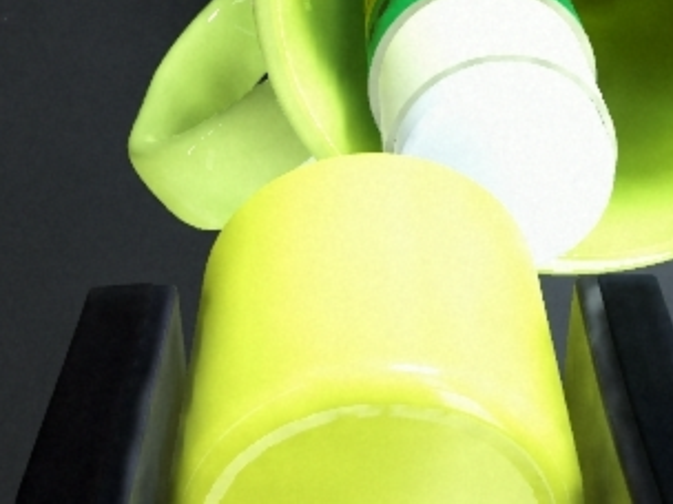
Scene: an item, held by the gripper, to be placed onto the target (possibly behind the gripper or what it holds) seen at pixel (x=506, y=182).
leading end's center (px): (371, 297)
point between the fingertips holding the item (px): (374, 366)
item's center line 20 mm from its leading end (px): (375, 449)
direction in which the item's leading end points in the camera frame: [-0.07, -0.44, 0.90]
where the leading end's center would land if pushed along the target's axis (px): (368, 168)
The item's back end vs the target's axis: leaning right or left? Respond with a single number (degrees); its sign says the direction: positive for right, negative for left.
0
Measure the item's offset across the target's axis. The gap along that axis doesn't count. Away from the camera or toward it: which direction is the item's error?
Toward the camera.
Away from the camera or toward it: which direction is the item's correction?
Away from the camera.
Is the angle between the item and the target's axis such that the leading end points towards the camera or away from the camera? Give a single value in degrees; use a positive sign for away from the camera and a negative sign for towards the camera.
-1
